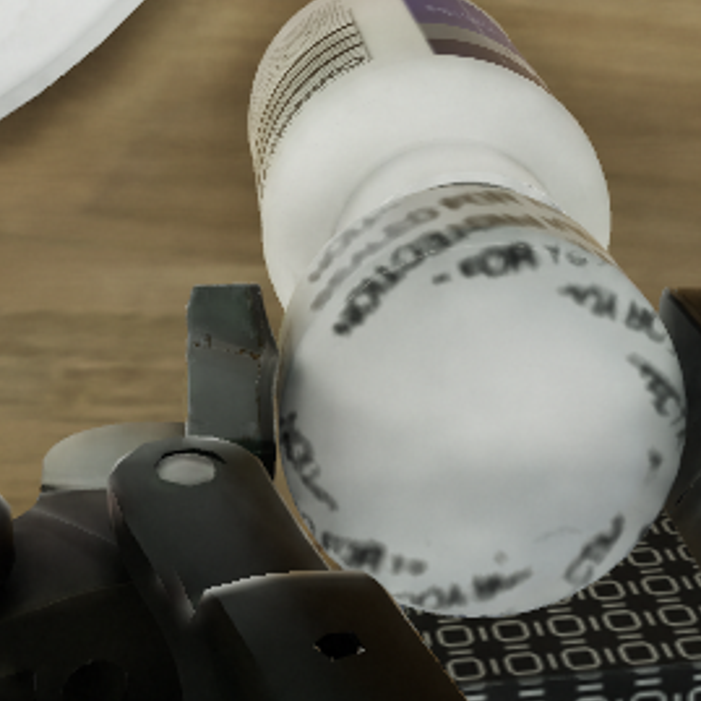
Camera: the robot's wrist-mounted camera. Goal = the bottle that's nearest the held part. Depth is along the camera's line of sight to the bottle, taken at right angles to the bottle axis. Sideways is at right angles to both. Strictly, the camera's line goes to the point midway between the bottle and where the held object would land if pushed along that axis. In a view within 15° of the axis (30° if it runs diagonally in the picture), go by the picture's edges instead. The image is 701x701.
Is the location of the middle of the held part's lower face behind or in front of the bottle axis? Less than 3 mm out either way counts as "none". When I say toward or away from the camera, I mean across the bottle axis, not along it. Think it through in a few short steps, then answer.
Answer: Leading end at (458,360), bottle at (463,293)
Gap along the axis ≈ 29.5 mm
Pushed straight on, it lands at (419,258)
Its miss has a component of 48.6 px toward the viewer
Scale that way ≈ 7.75 px/mm
Offset = 48.6 / 7.75 = 6.3 mm
So: In front
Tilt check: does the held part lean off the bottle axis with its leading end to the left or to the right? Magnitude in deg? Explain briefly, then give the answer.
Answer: Leading end at (458,360)
10 mm back along its center line: (477,401)
If it were straight, that would be at (475,403)
The difference has a component of 2.5 px to the right
At about 10.4 px/mm, that's 2.5 / 10.4 = 0.2 mm
Its rear end leans asin(0.2 / 10) = 1° that way, so its leading end points to the left
So: 1° left
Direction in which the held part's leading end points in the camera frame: [-0.06, -0.27, 0.96]
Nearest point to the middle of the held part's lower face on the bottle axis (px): (509,400)
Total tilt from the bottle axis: 2°
